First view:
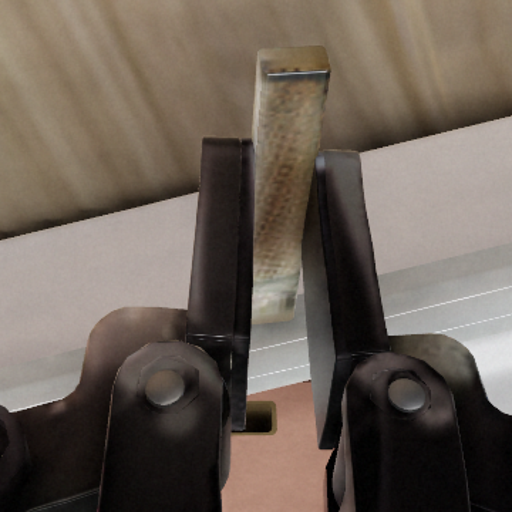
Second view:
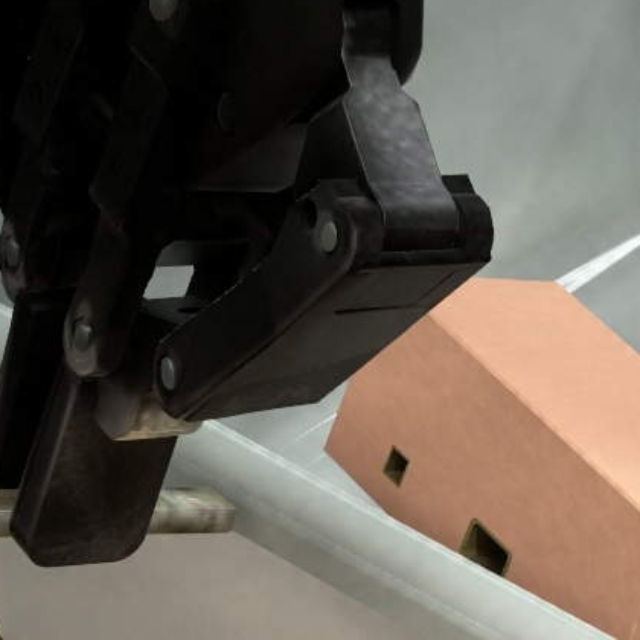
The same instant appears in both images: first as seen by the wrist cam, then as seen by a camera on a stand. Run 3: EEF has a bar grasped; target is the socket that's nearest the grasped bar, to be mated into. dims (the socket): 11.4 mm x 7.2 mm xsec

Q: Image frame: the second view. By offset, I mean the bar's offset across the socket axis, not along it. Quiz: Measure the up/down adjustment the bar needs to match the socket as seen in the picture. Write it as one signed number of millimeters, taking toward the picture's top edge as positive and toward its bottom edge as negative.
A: -8 mm

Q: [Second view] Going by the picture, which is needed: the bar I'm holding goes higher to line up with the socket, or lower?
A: lower

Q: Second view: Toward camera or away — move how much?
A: 4 mm away from the camera.

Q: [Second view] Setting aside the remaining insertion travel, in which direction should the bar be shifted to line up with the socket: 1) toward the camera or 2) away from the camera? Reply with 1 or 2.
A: 2

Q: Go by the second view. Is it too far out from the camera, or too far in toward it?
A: Too far in toward the camera, 4 mm.

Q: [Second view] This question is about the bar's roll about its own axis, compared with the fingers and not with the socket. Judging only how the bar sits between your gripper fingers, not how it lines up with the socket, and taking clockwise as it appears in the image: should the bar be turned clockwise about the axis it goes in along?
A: Yes

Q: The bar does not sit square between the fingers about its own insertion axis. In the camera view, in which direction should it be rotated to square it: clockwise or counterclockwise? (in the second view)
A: Clockwise

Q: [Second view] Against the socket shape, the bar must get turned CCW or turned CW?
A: CW
